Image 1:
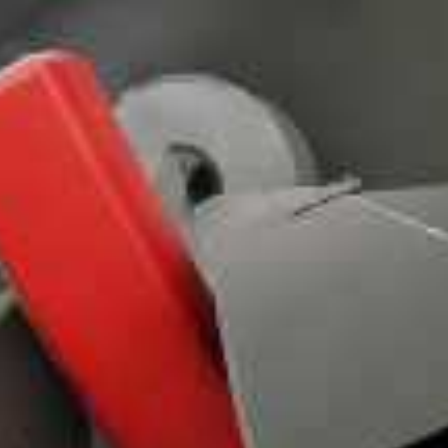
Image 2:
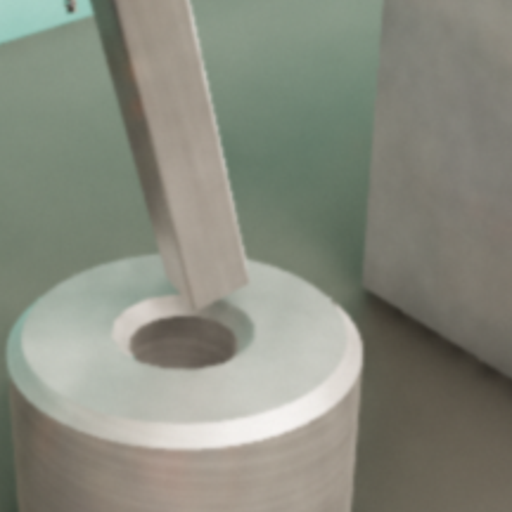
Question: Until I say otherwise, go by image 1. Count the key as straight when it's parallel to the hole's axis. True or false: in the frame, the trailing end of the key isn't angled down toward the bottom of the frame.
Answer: False

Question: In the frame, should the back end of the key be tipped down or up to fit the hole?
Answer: up

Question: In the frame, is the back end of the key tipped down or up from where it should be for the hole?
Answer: down

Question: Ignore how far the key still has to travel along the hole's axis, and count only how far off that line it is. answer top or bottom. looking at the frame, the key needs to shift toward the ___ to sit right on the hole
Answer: bottom

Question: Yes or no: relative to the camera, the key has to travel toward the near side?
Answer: Yes

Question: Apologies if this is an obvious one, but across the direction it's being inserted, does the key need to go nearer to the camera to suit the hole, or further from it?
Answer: nearer

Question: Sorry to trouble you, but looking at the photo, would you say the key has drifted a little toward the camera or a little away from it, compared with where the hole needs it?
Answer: away

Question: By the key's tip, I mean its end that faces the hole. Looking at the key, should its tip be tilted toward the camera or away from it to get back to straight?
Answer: toward

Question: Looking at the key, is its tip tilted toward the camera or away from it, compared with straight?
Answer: away
